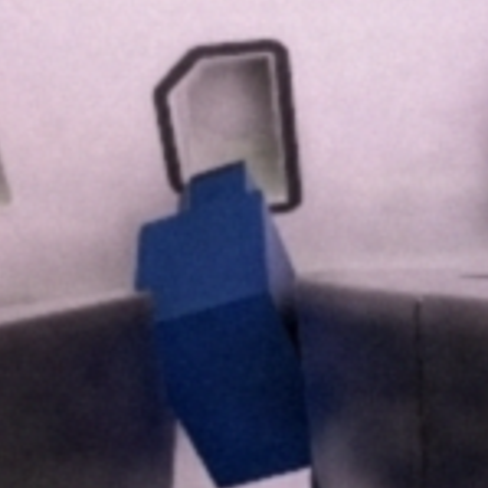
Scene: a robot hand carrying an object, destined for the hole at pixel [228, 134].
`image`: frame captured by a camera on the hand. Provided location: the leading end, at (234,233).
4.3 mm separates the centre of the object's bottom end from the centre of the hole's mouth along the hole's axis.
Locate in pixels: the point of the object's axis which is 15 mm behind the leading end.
(238,321)
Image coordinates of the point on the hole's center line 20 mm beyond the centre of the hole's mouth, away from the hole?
(228,267)
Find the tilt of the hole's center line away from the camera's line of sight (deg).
37
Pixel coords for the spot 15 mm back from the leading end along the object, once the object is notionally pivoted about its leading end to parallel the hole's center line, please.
(235,336)
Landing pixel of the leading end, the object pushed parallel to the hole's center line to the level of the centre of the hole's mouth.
(234,207)
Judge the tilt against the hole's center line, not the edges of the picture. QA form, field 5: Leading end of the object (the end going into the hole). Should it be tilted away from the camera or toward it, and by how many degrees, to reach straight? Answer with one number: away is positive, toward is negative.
-8°
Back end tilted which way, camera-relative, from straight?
Toward the camera.
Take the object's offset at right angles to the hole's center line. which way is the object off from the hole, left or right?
right
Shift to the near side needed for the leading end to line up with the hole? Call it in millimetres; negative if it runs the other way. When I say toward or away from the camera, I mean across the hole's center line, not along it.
+10
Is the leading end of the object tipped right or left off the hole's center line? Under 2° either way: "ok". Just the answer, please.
ok
